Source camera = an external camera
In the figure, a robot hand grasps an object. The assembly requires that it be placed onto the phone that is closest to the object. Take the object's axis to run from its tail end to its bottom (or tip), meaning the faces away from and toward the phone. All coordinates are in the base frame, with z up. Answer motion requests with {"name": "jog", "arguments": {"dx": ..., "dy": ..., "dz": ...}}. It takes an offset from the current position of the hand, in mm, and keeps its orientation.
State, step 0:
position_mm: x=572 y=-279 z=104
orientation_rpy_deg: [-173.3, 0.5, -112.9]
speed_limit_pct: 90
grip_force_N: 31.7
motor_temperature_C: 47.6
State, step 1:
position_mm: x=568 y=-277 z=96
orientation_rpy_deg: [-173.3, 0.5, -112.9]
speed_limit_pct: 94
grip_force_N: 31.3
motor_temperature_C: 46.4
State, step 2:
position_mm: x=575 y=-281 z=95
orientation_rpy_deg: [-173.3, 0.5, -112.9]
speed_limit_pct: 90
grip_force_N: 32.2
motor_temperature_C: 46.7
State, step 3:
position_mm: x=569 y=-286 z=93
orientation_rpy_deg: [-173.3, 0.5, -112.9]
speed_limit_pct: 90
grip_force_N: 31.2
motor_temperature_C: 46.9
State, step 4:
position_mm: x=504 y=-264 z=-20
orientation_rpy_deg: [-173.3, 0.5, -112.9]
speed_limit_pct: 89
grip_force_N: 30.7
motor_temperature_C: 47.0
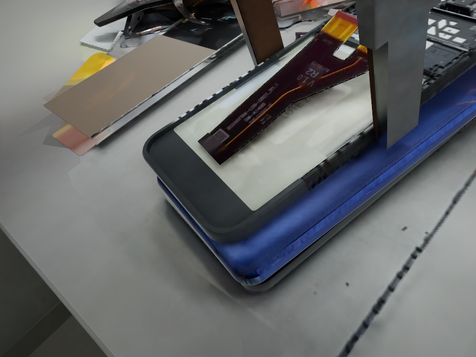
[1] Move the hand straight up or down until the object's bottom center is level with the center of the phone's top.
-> {"name": "jog", "arguments": {"dx": 0, "dy": 0, "dz": -7}}
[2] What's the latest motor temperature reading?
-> 47.0 C
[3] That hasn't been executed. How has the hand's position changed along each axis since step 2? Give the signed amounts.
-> x=-71 y=17 z=-115
